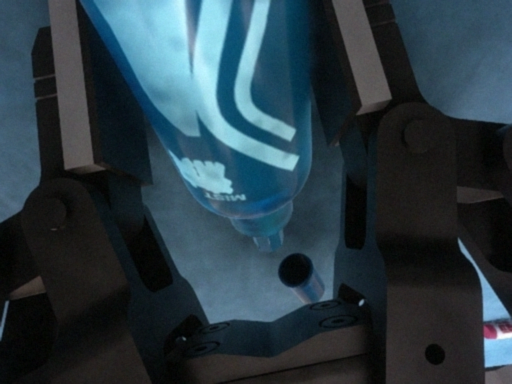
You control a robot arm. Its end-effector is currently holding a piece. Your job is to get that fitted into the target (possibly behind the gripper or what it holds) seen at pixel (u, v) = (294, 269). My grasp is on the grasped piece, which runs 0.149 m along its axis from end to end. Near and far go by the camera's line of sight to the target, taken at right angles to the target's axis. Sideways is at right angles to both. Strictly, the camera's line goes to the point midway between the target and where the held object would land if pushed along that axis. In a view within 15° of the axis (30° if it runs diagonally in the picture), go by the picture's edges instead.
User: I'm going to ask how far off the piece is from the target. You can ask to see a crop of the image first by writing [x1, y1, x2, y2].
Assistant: [170, 150, 340, 320]
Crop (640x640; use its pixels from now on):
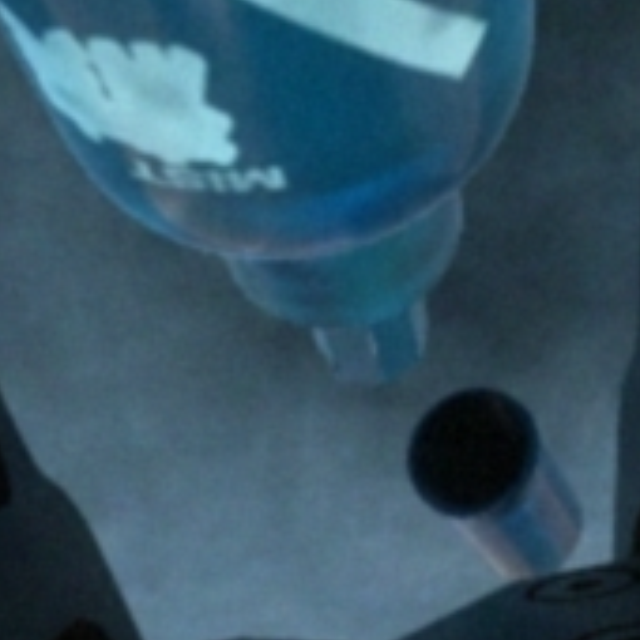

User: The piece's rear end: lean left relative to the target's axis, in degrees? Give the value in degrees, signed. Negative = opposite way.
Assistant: -11

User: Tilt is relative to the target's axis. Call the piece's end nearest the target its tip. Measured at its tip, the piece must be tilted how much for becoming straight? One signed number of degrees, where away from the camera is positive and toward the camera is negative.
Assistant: -10°

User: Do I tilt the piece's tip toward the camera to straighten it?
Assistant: Yes.

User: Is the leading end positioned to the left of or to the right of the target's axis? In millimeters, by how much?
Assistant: Left, 1.1 mm

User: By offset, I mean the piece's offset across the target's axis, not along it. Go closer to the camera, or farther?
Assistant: Closer.

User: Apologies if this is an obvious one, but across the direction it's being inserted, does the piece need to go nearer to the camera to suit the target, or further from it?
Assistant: nearer
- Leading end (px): x=373, y=334
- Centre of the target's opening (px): x=469, y=448
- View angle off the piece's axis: 29°
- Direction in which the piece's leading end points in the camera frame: [0.17, 0.60, 0.78]
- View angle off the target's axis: 31°
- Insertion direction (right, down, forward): [0.41, 0.60, 0.69]

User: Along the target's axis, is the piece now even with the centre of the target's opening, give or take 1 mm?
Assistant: No
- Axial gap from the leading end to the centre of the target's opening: 20.4 mm
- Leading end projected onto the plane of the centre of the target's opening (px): x=431, y=410
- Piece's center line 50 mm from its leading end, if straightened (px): x=167, y=65
